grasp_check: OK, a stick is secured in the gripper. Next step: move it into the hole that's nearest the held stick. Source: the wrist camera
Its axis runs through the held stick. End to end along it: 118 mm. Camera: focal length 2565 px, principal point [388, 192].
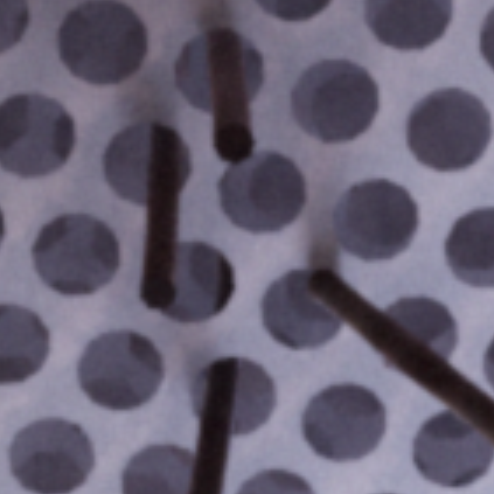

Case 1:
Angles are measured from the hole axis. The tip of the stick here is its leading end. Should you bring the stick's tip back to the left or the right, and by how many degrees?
The right, 12°

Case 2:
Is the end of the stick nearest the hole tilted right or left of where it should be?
left

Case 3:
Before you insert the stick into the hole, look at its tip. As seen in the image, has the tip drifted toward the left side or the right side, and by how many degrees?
The left side, 12 degrees

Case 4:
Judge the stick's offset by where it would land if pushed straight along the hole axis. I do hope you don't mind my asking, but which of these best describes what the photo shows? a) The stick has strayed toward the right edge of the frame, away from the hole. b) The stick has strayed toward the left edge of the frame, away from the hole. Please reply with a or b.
a

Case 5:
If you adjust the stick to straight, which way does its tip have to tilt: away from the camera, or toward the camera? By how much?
Toward the camera, 6 degrees

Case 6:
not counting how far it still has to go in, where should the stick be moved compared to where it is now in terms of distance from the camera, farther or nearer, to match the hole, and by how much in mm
farther, 2 mm
